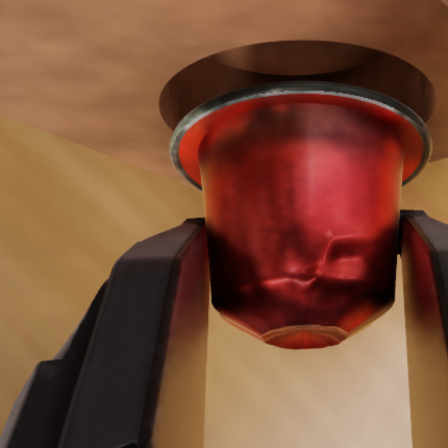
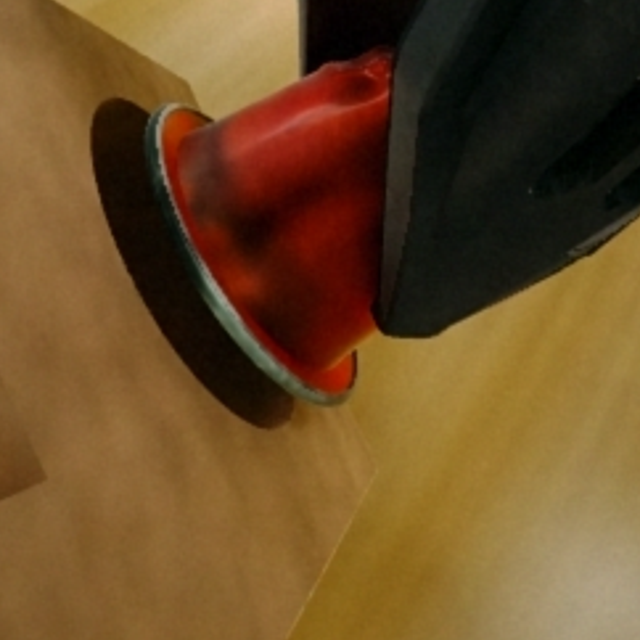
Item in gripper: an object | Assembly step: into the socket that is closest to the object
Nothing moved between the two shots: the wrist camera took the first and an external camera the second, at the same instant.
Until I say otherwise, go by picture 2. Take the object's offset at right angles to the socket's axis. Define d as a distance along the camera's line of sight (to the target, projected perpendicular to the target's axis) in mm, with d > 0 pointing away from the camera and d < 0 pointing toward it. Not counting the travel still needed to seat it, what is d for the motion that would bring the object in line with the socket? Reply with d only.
-2.5
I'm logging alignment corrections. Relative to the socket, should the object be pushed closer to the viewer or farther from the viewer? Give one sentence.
It should be pushed closer to the viewer.
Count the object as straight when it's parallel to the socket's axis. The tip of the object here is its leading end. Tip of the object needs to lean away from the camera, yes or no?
No
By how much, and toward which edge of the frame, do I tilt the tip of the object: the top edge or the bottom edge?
4° toward the top edge
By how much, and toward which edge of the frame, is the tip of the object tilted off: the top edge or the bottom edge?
4° toward the bottom edge
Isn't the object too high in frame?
No
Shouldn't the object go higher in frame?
Yes
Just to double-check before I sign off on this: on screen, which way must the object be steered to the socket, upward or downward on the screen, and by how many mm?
Upward, 2.2 mm
